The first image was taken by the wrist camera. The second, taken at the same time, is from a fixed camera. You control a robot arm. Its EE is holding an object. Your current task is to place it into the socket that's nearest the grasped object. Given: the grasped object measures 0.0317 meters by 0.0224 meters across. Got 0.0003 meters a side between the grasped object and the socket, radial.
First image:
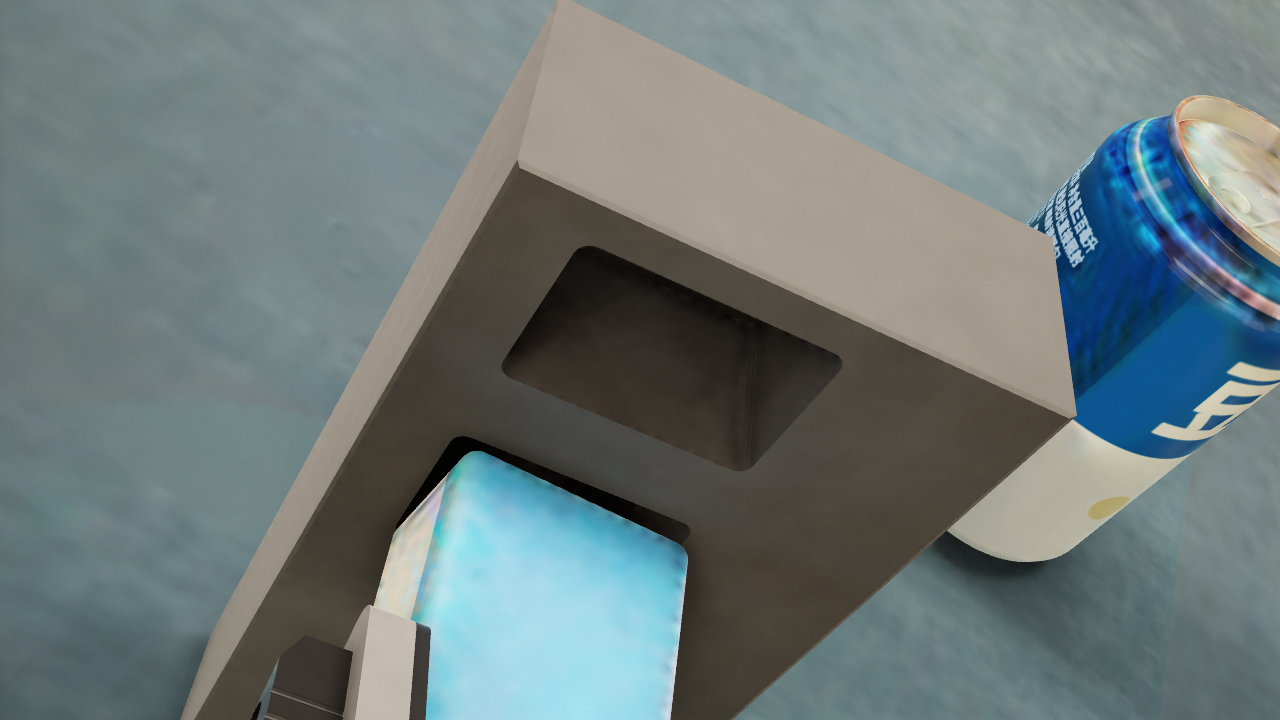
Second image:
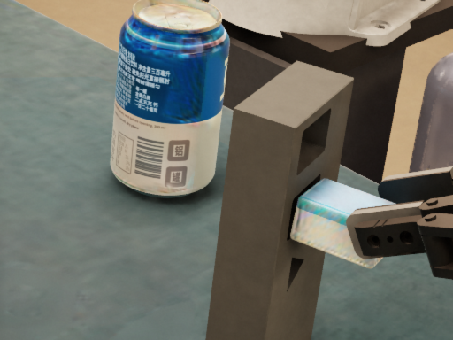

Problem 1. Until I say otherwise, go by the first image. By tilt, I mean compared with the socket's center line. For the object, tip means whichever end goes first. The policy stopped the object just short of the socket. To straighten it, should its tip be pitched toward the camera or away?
Its tip should be pitched away from the camera.
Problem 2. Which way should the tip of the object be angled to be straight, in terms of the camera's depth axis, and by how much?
Away from the camera, 2°
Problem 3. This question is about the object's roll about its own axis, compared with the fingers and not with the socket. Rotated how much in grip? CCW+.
-6°
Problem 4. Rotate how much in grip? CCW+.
+6°
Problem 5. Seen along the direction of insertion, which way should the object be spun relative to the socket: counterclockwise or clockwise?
It should be spun counterclockwise.
